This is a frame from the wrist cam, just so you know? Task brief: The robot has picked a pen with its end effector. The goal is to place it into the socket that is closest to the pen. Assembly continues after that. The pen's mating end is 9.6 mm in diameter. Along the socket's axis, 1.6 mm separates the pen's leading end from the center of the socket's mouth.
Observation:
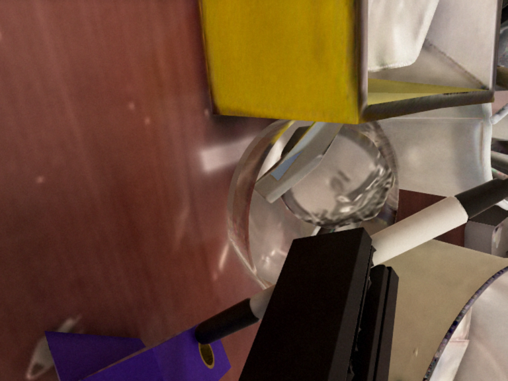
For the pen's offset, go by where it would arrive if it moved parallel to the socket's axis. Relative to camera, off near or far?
Near
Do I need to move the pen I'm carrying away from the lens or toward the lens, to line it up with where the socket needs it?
I need to move it away from the lens.
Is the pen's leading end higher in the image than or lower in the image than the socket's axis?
Higher
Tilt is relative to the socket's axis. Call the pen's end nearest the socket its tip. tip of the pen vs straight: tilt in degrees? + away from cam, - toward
+9.9°
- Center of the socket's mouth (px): (206, 352)
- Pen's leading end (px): (199, 336)
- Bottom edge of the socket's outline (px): (211, 365)
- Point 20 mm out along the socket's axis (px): (249, 333)
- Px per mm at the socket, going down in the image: 2.5
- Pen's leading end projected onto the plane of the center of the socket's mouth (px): (195, 337)
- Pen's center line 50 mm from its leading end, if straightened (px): (309, 286)
